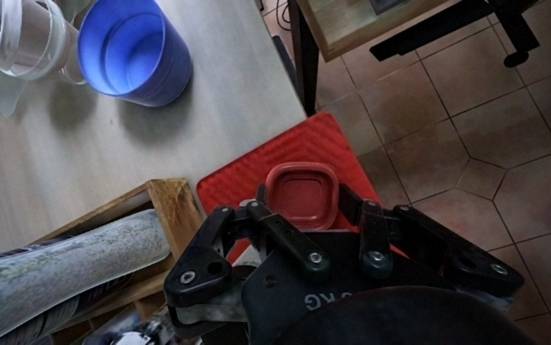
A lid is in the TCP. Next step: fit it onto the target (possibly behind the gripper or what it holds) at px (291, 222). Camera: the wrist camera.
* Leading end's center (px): [301, 195]
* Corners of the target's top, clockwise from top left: [190, 182], [328, 106], [419, 272], [256, 330]
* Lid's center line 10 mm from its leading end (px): [304, 199]
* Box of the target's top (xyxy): [190, 106, 419, 330]
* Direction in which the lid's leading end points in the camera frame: [-0.05, -0.15, 0.99]
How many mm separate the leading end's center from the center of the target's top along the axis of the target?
Unclear from this far: about 8 to 29 mm. A closer look would help.
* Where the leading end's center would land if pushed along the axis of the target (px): [302, 193]
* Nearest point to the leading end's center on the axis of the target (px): [289, 227]
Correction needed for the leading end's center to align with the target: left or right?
Left
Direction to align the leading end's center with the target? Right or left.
Left
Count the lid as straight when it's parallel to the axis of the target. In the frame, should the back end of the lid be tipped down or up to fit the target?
up
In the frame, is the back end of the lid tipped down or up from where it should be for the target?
down
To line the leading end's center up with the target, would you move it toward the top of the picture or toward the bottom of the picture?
Down
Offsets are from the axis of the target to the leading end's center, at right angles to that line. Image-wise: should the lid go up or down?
Down
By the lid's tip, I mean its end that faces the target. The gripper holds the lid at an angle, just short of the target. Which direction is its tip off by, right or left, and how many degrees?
Left, 13 degrees
